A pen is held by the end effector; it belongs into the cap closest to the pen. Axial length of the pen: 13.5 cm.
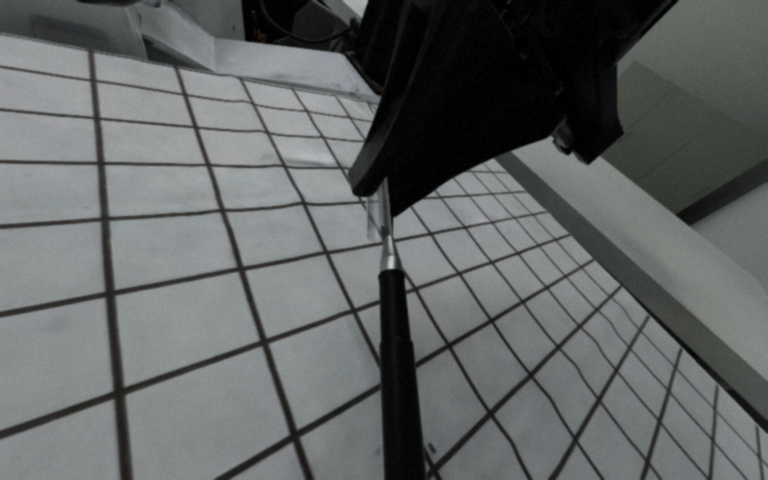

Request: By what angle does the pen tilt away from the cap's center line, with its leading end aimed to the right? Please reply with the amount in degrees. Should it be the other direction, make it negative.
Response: 0
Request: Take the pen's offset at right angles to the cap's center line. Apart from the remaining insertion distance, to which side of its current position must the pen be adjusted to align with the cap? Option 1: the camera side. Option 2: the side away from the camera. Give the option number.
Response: 2
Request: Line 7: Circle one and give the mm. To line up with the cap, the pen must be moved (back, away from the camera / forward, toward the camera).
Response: Back, away from the camera, 5.2 mm
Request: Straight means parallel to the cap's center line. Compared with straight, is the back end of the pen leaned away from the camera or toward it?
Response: Away from the camera
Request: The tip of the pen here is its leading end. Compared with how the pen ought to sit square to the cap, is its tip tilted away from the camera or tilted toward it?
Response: Toward it
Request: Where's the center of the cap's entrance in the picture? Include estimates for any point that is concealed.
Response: (379, 234)
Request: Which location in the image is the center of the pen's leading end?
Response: (388, 238)
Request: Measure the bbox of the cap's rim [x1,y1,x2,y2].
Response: [367, 226, 391, 242]
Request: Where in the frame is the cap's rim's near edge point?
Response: (378, 226)
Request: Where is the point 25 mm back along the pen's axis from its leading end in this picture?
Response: (393, 303)
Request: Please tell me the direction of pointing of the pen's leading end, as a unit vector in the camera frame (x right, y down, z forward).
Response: [-0.04, -0.79, 0.62]
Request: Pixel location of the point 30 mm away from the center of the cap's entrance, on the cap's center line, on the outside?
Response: (382, 305)
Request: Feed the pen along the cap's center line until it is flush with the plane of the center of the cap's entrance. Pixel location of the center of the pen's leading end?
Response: (387, 224)
